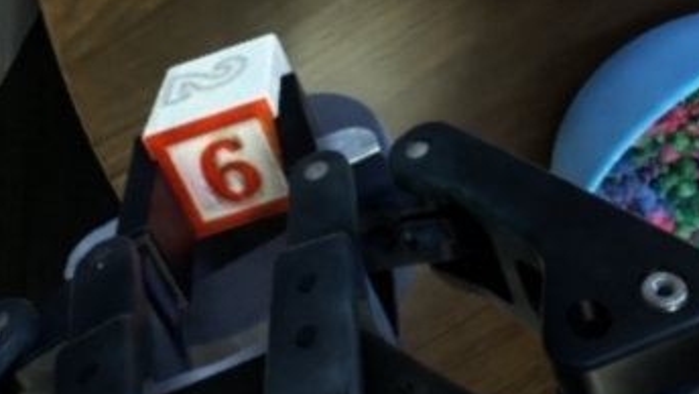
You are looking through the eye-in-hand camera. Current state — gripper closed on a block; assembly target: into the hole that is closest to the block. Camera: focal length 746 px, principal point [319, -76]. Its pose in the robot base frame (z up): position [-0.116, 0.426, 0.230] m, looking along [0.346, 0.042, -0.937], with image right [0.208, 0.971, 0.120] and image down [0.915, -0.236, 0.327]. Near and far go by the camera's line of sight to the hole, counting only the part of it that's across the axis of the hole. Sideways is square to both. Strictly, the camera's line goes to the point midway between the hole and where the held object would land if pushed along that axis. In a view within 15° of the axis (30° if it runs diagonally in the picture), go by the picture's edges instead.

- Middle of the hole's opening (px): [251, 199]
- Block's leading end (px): [260, 179]
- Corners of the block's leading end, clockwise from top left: [213, 158], [317, 125], [316, 204], [194, 241]
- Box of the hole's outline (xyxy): [191, 126, 318, 285]
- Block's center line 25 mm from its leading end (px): [220, 96]
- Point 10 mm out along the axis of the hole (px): [230, 171]
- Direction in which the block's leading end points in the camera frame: [0.35, 0.89, 0.30]
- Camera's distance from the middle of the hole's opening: 19.8 cm
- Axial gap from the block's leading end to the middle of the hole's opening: 4 mm
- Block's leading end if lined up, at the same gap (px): [242, 187]
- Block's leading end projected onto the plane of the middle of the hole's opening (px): [269, 191]
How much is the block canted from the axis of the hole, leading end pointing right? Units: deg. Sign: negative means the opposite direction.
-10
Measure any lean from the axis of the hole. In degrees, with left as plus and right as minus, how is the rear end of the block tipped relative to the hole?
-10°
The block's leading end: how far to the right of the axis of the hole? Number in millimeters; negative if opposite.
4
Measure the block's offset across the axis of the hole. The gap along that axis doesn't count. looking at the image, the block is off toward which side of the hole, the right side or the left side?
the right side
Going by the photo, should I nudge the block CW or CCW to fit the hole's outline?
Nudge it 7° CCW.
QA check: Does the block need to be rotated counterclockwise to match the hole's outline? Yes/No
Yes
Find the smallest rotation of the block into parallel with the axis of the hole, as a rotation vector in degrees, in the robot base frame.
[-1, 3, 9]
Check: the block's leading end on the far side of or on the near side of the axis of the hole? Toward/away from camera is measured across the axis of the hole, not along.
Near side
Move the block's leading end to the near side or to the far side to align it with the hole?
Far side
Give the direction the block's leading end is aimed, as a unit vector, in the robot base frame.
[0.99, 0.14, 0.05]
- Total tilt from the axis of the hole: 10°
